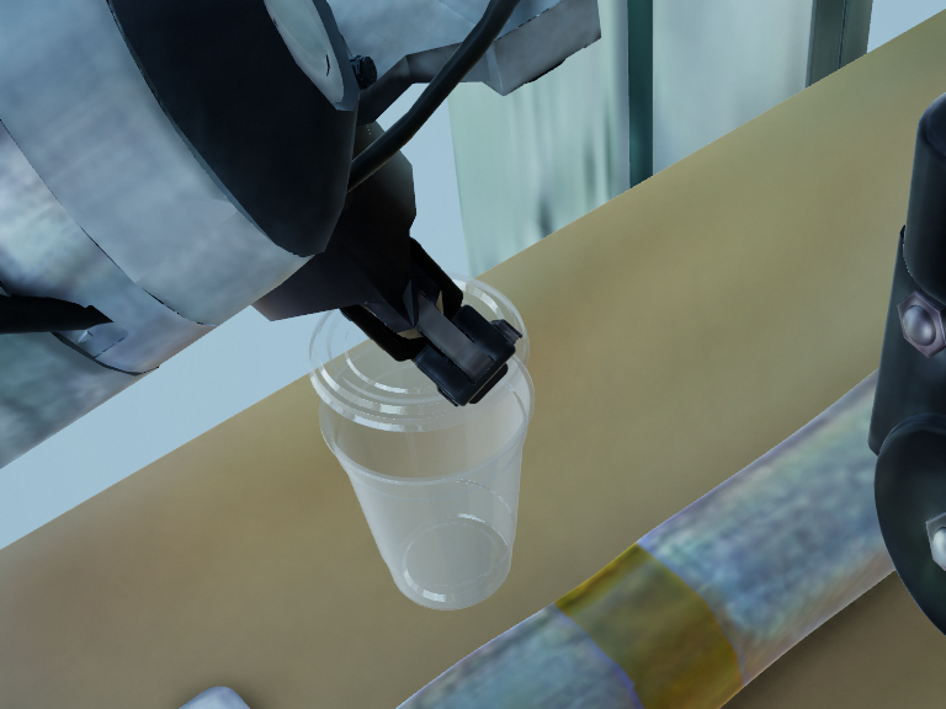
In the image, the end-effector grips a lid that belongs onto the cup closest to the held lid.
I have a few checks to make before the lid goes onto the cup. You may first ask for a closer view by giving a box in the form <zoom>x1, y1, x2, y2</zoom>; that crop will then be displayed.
<zoom>140, 210, 600, 670</zoom>
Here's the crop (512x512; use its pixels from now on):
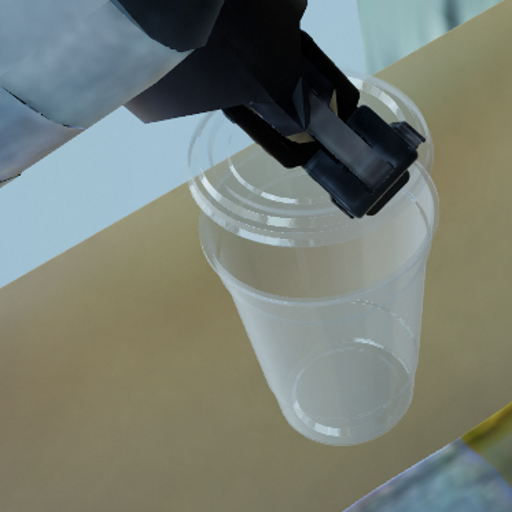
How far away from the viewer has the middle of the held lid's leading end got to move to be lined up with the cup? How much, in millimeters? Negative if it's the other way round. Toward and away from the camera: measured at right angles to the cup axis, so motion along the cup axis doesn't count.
-26
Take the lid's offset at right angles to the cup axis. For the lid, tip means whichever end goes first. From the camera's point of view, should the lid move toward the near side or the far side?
Toward the near side.
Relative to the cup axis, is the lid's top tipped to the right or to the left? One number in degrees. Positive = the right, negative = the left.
2
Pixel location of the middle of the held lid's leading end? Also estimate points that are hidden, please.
(309, 156)
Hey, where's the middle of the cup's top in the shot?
(318, 212)
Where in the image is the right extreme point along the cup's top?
(438, 193)
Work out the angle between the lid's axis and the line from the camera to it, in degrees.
46
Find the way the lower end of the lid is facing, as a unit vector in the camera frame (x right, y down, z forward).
[0.06, 0.72, 0.69]
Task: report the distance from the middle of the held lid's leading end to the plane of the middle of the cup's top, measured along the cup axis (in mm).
5
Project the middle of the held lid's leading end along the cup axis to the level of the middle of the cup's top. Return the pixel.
(311, 166)
